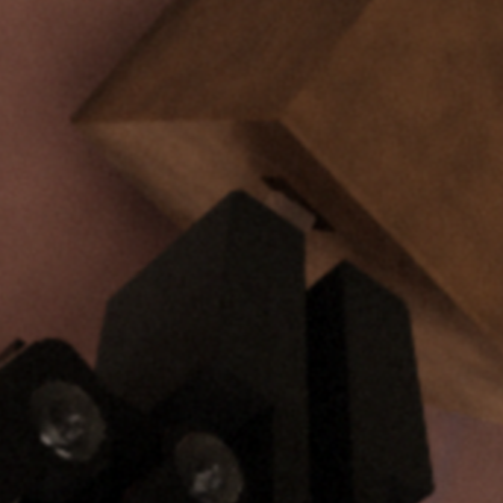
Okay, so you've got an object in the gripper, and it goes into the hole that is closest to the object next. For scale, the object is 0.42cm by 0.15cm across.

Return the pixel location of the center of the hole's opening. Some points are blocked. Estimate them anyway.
(297, 204)
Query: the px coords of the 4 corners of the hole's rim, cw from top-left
(257, 175), (283, 177), (337, 232), (310, 229)
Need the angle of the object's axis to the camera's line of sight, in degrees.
74
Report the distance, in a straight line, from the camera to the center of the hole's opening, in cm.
13.0 cm
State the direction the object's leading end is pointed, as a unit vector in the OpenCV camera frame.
[0.44, -0.80, 0.41]
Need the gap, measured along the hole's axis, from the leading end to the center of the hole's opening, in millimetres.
1
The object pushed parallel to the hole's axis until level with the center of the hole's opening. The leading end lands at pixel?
(302, 193)
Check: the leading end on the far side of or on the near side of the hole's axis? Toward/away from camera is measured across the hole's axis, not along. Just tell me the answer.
near side
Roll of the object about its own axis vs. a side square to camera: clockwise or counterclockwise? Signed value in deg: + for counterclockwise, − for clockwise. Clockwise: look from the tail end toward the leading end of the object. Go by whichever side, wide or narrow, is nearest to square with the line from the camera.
-17
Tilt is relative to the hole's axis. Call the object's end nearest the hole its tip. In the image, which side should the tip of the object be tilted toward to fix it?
Right
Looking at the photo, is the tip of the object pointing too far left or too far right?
It's pointing too far left.
